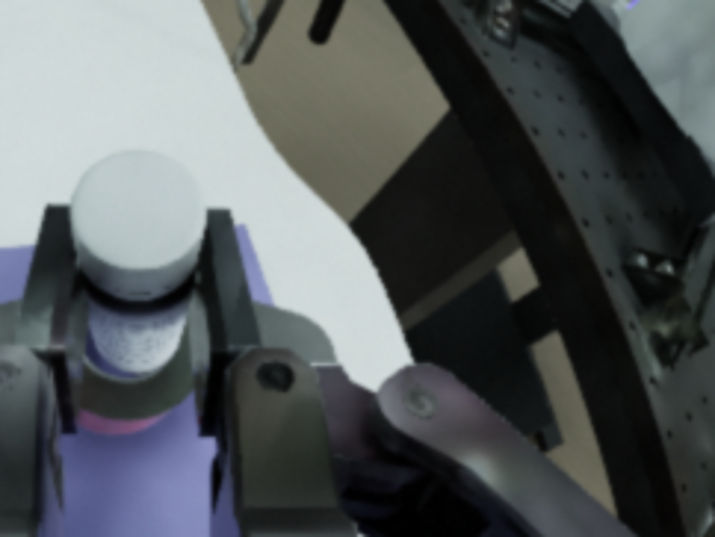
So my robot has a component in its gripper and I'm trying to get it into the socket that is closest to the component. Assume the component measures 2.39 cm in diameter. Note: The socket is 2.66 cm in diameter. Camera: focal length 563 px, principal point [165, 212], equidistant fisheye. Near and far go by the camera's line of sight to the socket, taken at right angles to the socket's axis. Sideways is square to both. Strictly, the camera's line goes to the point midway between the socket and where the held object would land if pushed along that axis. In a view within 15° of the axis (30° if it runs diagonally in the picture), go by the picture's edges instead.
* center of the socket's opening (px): [124, 332]
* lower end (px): [136, 333]
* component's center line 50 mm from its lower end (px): [137, 271]
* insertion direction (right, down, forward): [-0.23, 0.54, 0.81]
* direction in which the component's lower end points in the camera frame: [-0.05, 0.45, 0.89]
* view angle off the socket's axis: 23°
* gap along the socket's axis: 4.8 mm
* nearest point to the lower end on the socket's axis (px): [127, 326]
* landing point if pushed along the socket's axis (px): [133, 339]
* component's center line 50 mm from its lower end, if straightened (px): [183, 247]

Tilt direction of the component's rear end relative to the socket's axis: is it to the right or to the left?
left

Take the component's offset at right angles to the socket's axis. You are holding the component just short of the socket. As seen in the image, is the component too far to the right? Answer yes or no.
Yes

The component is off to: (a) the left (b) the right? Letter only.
b

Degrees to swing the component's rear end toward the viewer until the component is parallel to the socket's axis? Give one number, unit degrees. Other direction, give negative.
-11

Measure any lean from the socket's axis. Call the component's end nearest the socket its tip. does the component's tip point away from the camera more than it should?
yes
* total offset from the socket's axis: 3.3 mm
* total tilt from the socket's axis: 13°
